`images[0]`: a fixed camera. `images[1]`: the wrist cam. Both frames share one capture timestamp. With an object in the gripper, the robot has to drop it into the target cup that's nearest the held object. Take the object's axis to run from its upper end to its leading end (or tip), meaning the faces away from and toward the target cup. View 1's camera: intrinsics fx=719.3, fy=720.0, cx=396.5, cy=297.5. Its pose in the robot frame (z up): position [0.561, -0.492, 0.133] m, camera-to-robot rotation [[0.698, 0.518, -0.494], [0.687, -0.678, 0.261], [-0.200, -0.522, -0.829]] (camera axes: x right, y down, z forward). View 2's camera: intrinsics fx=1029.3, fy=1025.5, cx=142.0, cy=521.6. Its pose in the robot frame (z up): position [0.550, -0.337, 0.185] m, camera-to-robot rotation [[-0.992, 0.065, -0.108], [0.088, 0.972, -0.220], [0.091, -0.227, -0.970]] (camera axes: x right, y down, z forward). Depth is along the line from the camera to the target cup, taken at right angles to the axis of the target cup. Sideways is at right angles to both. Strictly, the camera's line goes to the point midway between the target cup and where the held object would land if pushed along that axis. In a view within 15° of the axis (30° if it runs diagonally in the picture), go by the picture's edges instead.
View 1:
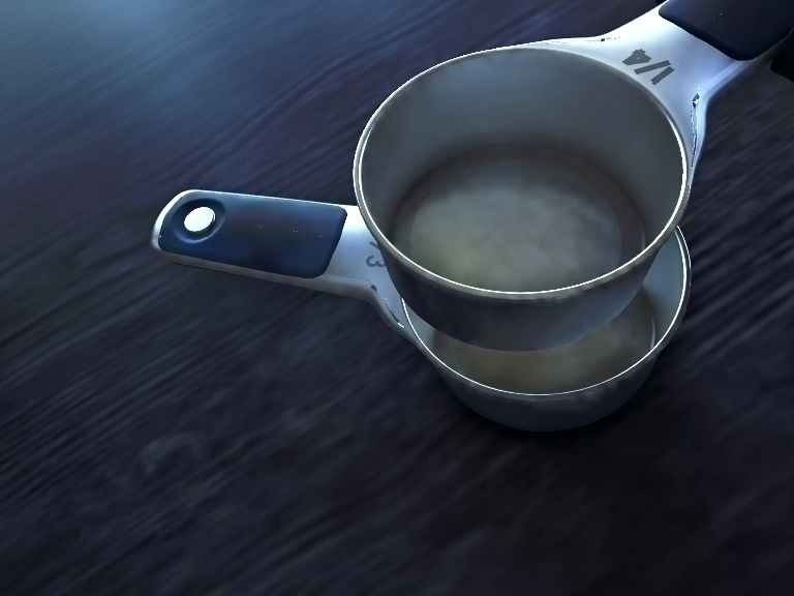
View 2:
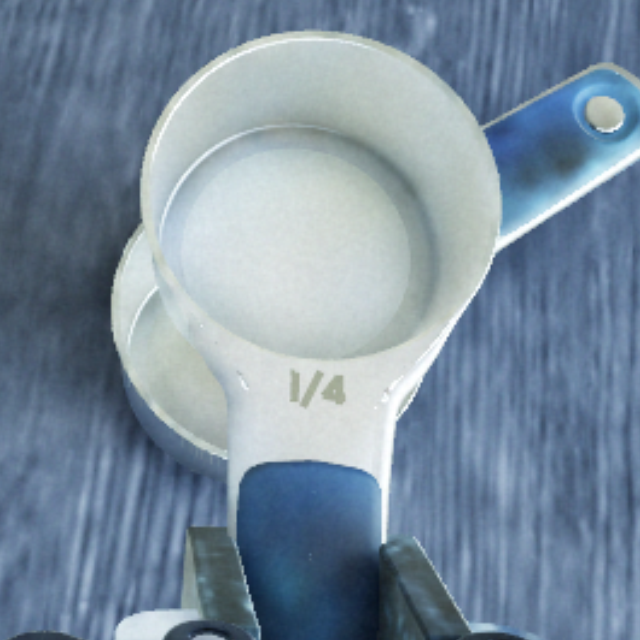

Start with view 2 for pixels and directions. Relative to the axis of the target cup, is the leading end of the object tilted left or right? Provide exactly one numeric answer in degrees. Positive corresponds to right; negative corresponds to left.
1

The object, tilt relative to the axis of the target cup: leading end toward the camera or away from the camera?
away

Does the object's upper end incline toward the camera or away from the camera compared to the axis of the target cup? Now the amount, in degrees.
toward, 5°

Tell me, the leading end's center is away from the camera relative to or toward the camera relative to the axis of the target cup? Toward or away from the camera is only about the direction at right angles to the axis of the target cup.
away
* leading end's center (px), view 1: [513, 239]
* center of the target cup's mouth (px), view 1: [537, 266]
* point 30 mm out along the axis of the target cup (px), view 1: [531, 179]
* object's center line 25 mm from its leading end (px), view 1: [517, 157]
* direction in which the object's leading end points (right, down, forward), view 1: [0.11, 0.53, 0.84]
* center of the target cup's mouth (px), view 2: [273, 312]
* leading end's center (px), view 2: [295, 256]
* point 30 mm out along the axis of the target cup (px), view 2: [310, 240]
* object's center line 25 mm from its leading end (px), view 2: [322, 194]
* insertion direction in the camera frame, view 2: [-0.09, 0.23, 0.97]
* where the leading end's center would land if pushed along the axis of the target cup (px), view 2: [278, 290]
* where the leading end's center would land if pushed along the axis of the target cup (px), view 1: [517, 277]

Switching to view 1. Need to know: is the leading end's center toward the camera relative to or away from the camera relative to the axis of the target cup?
toward

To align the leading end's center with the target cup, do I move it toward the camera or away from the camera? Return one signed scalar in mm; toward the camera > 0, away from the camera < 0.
-2.5

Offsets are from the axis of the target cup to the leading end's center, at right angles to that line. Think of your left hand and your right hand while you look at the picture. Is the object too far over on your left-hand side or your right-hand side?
It's too far over on the left-hand side.

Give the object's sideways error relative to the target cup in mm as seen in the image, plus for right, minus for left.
-4.5 mm
